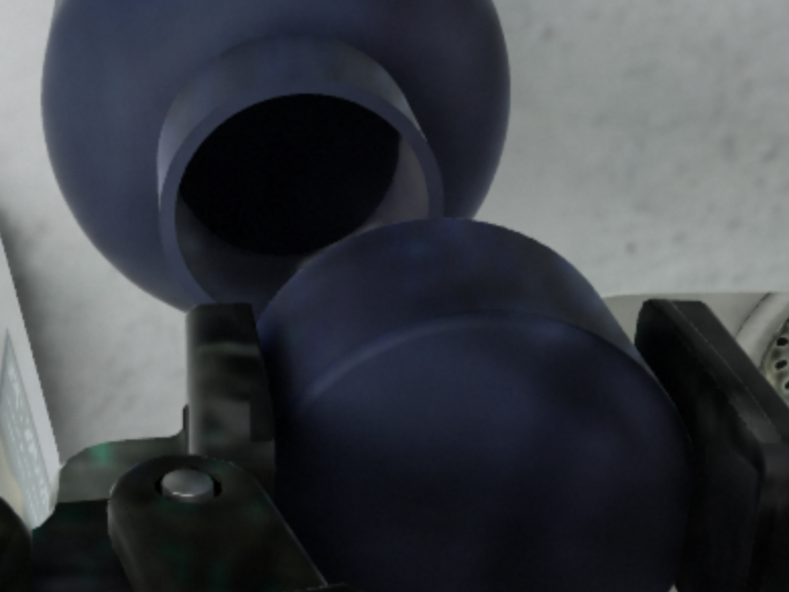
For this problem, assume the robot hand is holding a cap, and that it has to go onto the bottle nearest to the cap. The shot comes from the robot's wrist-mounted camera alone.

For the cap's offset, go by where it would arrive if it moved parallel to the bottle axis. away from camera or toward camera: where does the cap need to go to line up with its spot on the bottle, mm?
toward camera, 11 mm

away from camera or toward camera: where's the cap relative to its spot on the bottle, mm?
away from camera, 11 mm

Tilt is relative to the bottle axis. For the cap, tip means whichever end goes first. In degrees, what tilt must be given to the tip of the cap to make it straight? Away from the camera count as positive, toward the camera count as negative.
-2°

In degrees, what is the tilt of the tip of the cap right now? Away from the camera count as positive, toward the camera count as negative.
+2°

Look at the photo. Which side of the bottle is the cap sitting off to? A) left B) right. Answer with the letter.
B
